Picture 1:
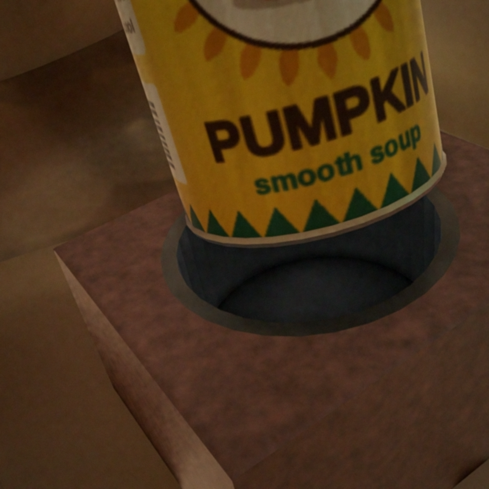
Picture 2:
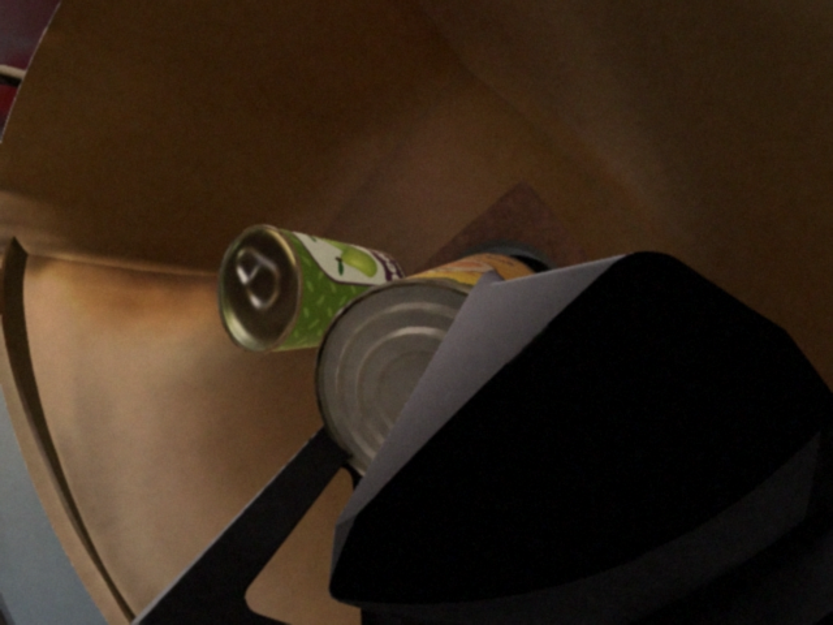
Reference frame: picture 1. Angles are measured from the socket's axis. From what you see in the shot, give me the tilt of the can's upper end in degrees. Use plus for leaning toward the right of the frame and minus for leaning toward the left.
-6°
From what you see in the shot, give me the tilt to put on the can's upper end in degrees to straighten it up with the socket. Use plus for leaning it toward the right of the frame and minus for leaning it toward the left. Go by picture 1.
6°
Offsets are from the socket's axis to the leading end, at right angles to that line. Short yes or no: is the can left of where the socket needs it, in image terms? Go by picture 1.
No
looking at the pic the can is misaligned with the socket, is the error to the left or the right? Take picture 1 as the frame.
to the right
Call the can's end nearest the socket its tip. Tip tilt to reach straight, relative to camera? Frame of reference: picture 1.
11° away from the camera.
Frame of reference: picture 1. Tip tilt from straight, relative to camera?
11° toward the camera.
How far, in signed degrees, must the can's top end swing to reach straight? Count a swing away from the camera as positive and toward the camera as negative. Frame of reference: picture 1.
-11°
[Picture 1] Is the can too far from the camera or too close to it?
Too far from the camera, by 3.0 mm.
